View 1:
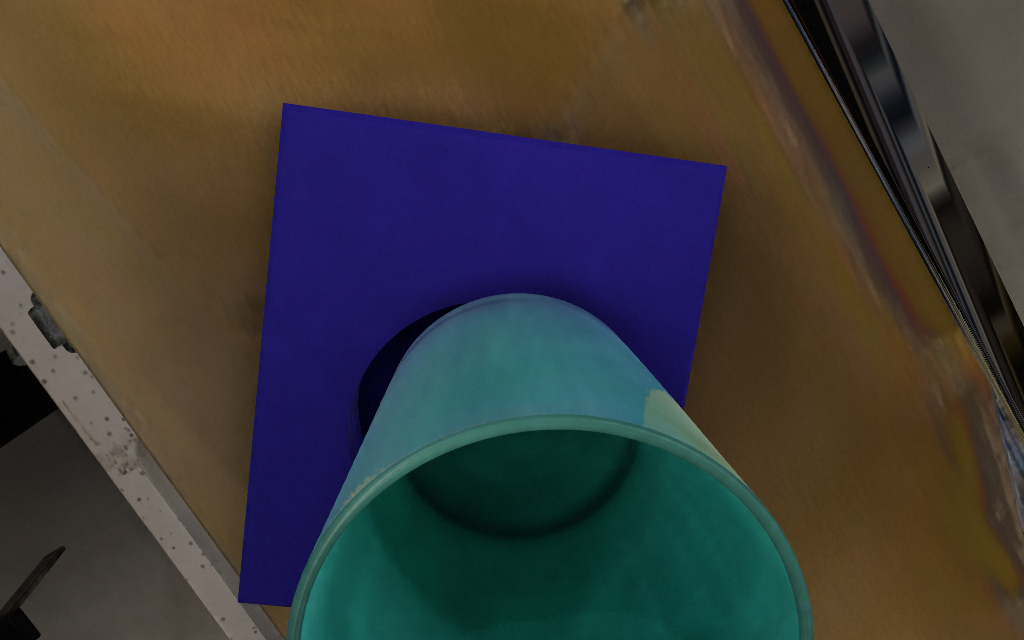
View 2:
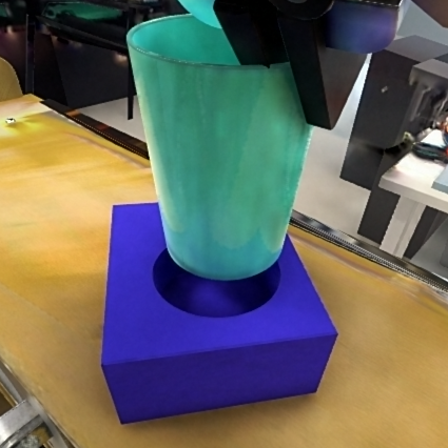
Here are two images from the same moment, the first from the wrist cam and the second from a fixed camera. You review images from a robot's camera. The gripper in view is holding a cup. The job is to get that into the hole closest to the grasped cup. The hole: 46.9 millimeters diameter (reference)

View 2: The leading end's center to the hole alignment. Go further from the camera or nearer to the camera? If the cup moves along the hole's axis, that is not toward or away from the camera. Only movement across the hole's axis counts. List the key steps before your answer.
View 2: leading end at (224,241), hole at (217,269)
View 1: leading end at (517,418), hole at (487,435)
Let g be the gap along the axis, d the offset away from view 2's camera, and s the offset to the right in view 2
s ≈ 2.5 mm
In view 2 it looks 10.3 mm out along the axis: 0.75 g + 0.66 d - 0.01 s = 10.3
In view 1 it looks -2.0 mm out along the axis: 0.32 g - 0.85 d + 0.42 s = -2.0
Solving: g = 8.0 mm, d = 6.6 mm
Answer: Nearer
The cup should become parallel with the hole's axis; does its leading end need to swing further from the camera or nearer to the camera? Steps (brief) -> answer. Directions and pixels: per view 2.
If it were straight, the cup would be seen about 53° from end-on
It's seen about 51° from end-on
Its tail end leans 53 - 51 = 2° nearer to the camera, so its leading end points further from the camera
Answer: Nearer
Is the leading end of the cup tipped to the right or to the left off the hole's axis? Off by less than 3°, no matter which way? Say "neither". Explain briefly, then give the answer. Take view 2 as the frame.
Leading end at (224,241)
50 mm back along its center line: (227,98)
If it were straight, that would be at (230,96)
The difference has a component of 3.3 px to the left
At about 3.67 px/mm, that's 3.3 / 3.67 = 0.9 mm
Its tail end leans asin(0.9 / 50) = 1° that way, so its leading end points to the right
Answer: neither
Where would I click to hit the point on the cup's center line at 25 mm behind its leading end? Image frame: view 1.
(526,479)
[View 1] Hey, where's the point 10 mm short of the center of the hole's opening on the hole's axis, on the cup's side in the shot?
(490,455)
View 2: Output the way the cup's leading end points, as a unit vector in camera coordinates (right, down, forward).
[-0.03, 0.71, 0.71]
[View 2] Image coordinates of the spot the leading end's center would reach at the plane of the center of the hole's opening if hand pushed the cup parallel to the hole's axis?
(224,258)
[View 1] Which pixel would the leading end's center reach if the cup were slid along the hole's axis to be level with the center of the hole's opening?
(513,404)
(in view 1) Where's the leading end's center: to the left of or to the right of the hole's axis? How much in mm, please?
Right, 5.4 mm
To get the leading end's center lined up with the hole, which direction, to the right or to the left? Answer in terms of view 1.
Left
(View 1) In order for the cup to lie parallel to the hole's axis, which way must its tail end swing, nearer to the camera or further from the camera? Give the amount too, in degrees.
Nearer, 1°
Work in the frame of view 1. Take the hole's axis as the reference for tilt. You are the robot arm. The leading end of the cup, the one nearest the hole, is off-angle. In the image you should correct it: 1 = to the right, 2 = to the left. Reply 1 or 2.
2
